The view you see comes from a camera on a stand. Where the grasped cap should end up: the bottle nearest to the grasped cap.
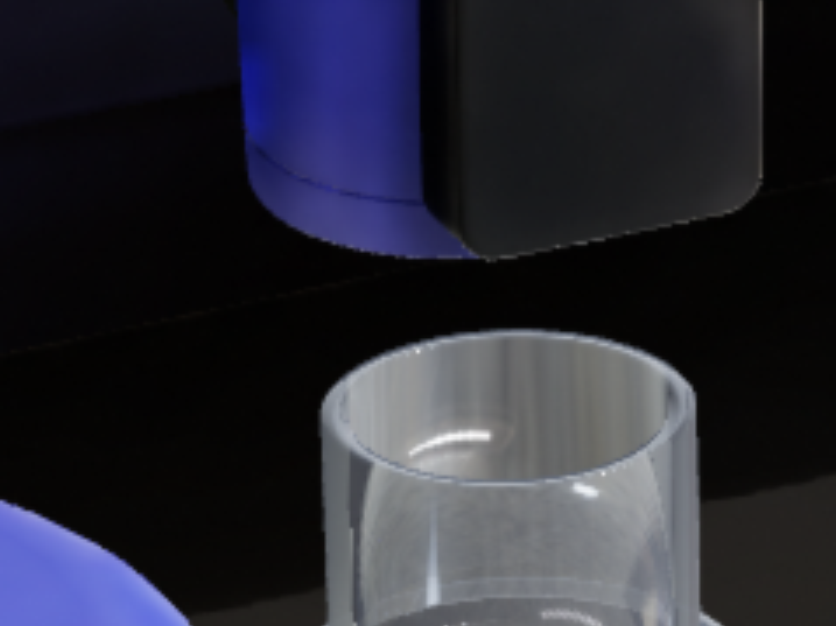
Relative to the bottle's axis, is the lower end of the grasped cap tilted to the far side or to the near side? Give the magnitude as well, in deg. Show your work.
Lower end at (478, 158)
10 mm back along its center line: (468, 21)
If it were straight, that would be at (473, 19)
The difference has a component of 1.7 px to the near side
At about 6.0 px/mm, that's 1.7 / 6.0 = 0.3 mm
Its tail end leans asin(0.3 / 10) = 2° that way, so its lower end points to the far side
Answer: far side, 2°
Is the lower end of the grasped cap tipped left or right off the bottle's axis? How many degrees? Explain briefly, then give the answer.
Lower end at (478, 158)
10 mm back along its center line: (468, 21)
If it were straight, that would be at (473, 19)
The difference has a component of 5.4 px left
At about 15.19 px/mm, that's 5.4 / 15.19 = 0.4 mm
Its tail end leans asin(0.4 / 10) = 2° that way, so its lower end points right
Answer: right, 2°
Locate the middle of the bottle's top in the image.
(508, 409)
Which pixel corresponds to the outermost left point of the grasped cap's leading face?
(248, 172)
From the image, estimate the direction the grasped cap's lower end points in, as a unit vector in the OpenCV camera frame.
[0.05, 0.90, 0.43]
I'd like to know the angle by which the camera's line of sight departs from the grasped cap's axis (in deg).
64°
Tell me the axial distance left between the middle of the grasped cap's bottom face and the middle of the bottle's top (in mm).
18.9 mm
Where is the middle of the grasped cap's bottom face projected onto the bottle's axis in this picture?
(500, 152)
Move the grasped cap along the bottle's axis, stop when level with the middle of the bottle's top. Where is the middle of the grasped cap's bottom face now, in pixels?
(485, 416)
